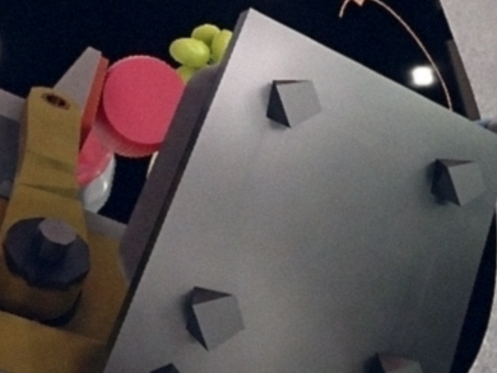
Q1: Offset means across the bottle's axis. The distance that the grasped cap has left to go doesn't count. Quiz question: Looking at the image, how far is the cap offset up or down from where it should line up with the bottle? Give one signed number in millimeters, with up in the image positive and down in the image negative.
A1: +7 mm
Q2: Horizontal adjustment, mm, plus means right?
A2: -17 mm
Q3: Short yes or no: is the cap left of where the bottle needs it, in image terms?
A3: No
